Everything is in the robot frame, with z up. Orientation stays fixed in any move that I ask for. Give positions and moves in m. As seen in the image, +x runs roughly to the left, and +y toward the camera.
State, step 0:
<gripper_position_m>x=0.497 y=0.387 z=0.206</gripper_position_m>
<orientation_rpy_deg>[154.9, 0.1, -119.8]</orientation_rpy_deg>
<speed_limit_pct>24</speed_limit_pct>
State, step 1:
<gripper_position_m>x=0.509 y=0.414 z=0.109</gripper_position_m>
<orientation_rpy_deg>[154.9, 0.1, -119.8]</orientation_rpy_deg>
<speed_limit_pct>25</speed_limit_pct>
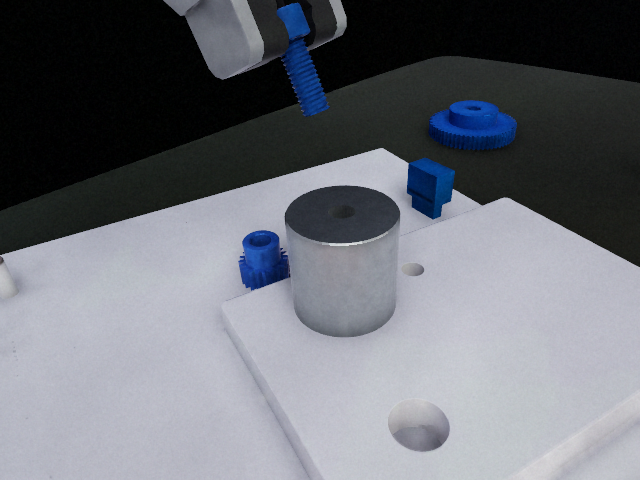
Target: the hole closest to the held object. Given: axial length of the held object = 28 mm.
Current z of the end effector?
0.109 m
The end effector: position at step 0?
x=0.497 y=0.387 z=0.206
